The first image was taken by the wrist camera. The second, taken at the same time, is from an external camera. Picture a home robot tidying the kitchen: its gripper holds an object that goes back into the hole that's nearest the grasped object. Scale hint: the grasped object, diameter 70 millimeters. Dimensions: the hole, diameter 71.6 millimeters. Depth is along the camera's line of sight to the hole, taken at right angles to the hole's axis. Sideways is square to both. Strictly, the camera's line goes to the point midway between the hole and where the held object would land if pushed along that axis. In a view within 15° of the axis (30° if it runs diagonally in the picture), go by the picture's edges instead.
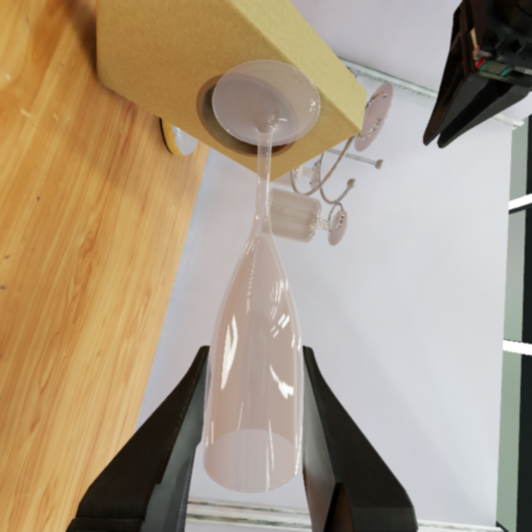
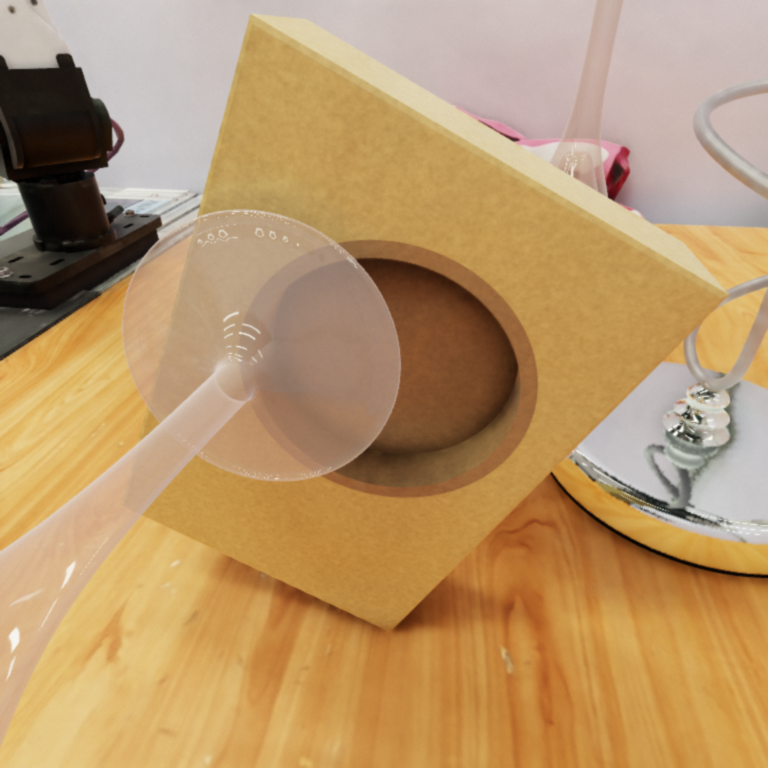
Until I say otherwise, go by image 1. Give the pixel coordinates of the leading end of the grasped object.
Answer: (266, 110)
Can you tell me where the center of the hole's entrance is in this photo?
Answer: (247, 124)
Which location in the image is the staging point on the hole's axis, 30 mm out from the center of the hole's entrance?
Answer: (239, 157)
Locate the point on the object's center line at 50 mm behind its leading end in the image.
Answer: (263, 181)
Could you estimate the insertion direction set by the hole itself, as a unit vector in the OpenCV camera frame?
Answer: [0.19, -0.96, 0.19]
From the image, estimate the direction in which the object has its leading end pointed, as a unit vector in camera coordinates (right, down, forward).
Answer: [0.04, -0.99, 0.12]
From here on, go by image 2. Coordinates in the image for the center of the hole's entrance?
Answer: (381, 388)
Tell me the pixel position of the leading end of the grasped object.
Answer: (260, 357)
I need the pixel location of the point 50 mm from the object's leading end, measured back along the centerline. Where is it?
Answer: (150, 466)
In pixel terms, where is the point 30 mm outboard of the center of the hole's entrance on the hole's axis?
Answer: (355, 462)
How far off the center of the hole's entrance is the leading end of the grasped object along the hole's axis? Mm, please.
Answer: 10 mm
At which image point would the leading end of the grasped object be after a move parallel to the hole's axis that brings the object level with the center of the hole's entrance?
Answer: (274, 339)
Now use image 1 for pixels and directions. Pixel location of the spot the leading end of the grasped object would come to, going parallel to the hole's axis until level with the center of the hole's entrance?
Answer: (269, 98)
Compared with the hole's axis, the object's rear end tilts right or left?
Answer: Right
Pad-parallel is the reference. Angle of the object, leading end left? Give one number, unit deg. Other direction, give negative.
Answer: 0
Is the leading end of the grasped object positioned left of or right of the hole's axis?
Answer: Right
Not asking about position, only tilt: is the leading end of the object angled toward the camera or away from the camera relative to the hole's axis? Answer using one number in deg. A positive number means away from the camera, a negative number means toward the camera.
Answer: -2
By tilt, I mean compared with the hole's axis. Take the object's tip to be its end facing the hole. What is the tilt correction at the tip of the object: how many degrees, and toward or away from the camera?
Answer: 2° away from the camera
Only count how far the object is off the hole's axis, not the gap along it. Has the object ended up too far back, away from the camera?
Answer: No
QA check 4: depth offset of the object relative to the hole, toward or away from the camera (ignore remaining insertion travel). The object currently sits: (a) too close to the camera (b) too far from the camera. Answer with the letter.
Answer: a
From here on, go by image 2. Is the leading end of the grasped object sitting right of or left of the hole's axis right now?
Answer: Left
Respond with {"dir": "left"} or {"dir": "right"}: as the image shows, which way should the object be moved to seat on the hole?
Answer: {"dir": "right"}
